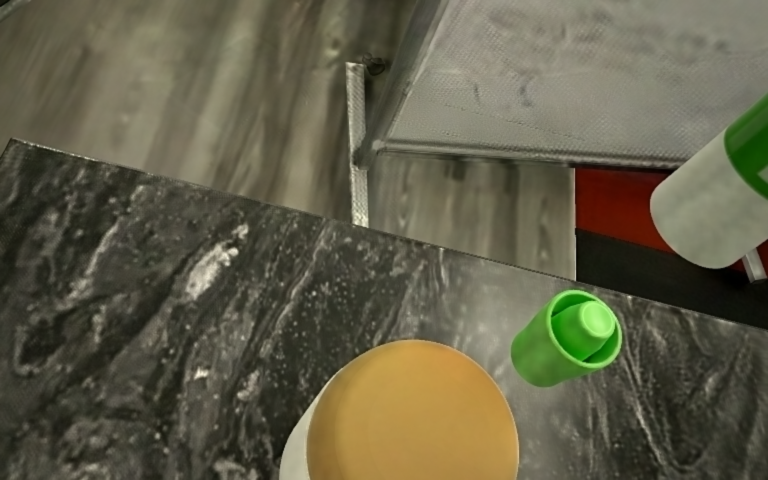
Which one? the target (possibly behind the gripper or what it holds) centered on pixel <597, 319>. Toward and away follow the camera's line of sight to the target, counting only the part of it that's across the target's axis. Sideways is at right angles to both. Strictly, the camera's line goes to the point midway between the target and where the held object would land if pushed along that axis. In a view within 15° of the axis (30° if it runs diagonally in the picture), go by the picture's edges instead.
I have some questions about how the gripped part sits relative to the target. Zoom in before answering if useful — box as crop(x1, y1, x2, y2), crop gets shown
crop(458, 100, 768, 410)
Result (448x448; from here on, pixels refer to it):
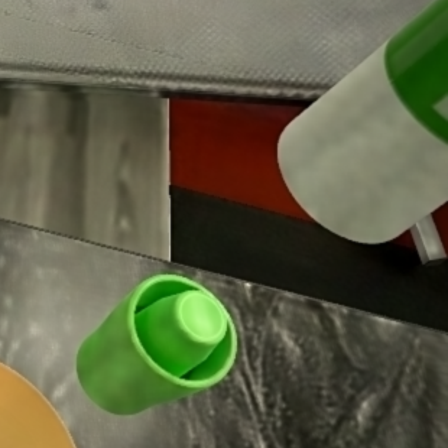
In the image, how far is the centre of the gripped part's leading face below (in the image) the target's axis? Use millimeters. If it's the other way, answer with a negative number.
-4.7
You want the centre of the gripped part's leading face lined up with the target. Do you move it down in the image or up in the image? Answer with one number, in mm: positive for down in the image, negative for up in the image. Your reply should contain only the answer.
4.7
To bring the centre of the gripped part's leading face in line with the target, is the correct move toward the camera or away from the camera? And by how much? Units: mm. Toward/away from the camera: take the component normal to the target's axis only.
3.8 mm toward
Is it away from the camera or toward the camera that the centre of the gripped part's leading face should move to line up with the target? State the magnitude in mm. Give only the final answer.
3.8 mm toward
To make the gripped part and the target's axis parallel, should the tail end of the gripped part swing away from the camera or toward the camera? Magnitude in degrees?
4° toward
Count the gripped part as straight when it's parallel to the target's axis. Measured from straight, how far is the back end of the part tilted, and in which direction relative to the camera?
4°, away from the camera
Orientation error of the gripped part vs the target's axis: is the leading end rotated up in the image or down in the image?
Down
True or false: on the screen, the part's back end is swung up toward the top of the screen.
True
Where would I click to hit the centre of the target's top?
(201, 316)
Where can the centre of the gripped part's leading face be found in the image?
(340, 180)
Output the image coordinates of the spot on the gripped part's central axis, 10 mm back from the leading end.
(399, 134)
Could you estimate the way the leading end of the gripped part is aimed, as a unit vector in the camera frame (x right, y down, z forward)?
[-0.28, 0.50, 0.82]
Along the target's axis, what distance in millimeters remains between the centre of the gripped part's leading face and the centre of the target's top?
32.6 mm
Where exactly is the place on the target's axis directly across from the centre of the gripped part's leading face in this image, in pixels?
(347, 223)
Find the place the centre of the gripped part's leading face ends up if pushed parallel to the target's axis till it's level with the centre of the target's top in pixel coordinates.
(198, 279)
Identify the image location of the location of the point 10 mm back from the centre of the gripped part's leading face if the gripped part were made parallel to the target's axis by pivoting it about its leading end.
(398, 138)
